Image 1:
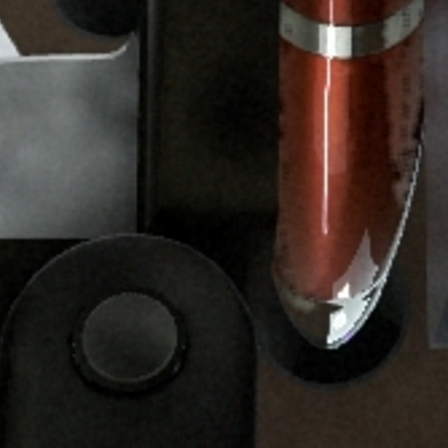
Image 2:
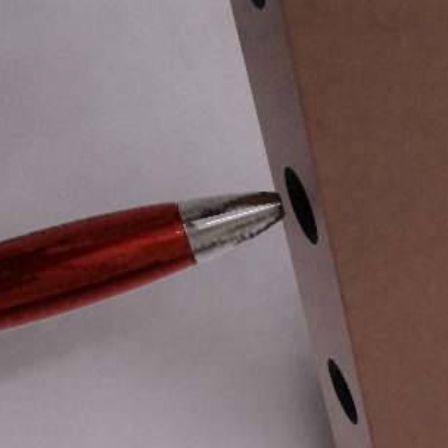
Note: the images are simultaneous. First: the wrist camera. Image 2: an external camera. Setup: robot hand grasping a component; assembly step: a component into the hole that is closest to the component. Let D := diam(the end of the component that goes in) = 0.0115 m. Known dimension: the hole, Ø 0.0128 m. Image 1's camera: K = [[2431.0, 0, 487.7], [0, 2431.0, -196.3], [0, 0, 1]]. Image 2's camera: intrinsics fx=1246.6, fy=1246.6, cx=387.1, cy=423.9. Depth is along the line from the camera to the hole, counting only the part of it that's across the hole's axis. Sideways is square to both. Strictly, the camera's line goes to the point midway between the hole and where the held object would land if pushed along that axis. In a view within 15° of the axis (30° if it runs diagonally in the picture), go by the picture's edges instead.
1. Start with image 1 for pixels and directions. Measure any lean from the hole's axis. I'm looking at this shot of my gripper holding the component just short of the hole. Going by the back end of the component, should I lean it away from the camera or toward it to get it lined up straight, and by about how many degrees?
Toward the camera, 4.8°

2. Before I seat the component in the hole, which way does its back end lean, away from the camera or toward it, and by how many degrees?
Away from the camera, by 4.8 degrees.

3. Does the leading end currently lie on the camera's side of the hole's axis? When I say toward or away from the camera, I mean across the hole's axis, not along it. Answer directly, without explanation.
Yes
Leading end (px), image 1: (326, 329)
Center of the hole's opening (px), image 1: (330, 310)
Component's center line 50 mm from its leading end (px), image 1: (336, 7)
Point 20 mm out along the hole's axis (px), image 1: (299, 233)
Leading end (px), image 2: (282, 204)
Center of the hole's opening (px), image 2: (300, 205)
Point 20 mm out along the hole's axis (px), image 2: (179, 250)
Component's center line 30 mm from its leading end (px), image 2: (92, 261)
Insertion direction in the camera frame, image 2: [0.90, -0.38, 0.22]
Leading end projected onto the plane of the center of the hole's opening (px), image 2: (301, 197)
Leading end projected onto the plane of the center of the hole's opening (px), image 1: (330, 340)
